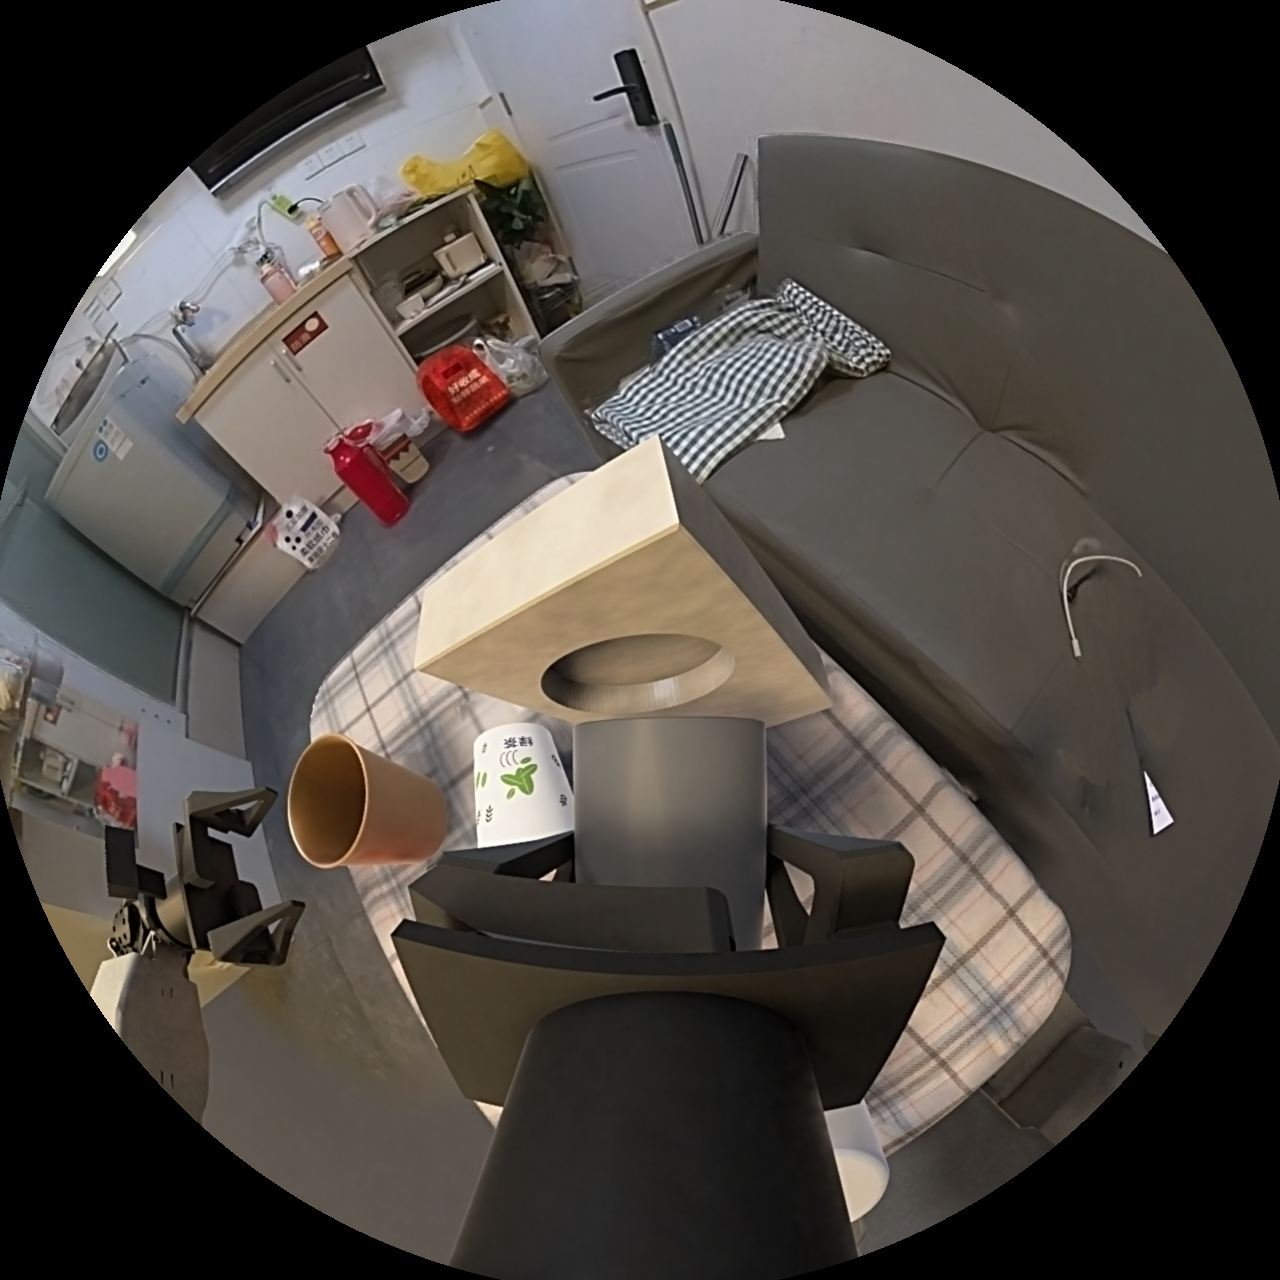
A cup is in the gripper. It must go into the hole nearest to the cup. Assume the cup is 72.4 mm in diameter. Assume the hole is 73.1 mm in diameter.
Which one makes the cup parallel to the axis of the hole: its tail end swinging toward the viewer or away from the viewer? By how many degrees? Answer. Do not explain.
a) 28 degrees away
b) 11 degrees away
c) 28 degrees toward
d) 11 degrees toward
d
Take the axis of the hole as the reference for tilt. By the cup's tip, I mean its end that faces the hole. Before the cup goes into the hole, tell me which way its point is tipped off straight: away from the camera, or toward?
Toward
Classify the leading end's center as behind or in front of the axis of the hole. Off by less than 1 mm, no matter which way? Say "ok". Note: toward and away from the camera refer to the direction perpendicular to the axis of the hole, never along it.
behind
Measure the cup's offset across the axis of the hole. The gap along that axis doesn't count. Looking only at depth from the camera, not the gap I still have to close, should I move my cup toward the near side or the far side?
Toward the near side.
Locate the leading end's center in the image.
(669, 727)
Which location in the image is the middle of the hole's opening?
(638, 681)
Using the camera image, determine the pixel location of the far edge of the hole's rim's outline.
(644, 711)
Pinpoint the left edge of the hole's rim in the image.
(544, 693)
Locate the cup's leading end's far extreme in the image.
(670, 735)
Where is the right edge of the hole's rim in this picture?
(734, 667)
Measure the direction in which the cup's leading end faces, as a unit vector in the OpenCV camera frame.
[-0.01, -0.96, 0.29]
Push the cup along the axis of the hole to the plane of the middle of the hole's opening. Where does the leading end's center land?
(663, 686)
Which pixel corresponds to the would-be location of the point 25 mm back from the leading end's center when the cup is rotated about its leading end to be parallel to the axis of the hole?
(678, 792)
